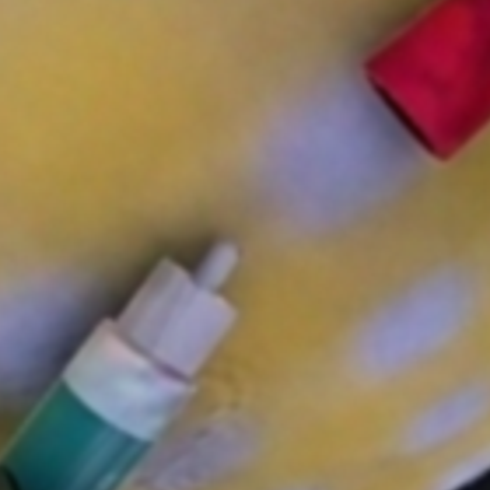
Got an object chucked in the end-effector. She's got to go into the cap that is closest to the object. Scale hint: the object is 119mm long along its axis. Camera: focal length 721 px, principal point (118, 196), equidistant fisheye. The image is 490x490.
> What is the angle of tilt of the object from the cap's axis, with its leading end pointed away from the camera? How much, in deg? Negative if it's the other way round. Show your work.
If it were straight, the object would be seen about 102° from end-on
It's seen about 88° from end-on
Its back end leans 102 - 88 = 14° towards the camera, so its leading end points away from the camera
Answer: 14
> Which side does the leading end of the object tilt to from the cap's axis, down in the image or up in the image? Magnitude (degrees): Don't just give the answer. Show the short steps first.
Leading end at (234, 240)
30 mm back along its center line: (100, 421)
If it were straight, that would be at (75, 370)
The difference has a component of 53.4 px down in the image
At about 7.17 px/mm, that's 53.4 / 7.17 = 7.4 mm
Its back end leans asin(7.4 / 30) = 14° that way, so its leading end points up in the image
Answer: up, 14°
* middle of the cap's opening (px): (402, 114)
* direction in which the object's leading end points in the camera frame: [0.59, -0.81, -0.01]
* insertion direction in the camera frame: [0.71, -0.64, -0.28]
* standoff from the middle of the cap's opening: 27.0 mm
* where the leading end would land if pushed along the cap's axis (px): (393, 104)
